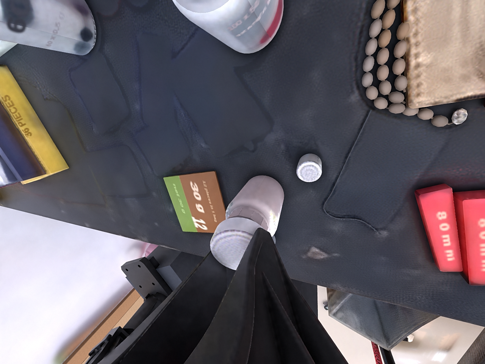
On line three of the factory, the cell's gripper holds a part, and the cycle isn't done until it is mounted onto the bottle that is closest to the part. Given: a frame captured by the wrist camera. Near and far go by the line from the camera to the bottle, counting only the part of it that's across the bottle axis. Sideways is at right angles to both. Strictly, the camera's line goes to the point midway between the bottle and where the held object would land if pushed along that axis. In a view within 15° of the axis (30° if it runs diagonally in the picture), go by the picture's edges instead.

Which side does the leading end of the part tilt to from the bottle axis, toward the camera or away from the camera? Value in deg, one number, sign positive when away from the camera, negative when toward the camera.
0
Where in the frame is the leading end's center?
(241, 237)
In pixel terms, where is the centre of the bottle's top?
(243, 234)
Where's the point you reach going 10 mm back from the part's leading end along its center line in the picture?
(239, 248)
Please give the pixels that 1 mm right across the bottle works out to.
1.4
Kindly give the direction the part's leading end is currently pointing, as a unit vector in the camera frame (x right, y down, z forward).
[0.18, -0.46, 0.87]
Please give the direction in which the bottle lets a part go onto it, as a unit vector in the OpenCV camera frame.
[0.32, -0.39, 0.86]
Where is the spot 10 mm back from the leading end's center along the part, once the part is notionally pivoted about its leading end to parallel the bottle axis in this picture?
(236, 247)
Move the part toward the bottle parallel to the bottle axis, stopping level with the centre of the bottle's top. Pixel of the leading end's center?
(243, 234)
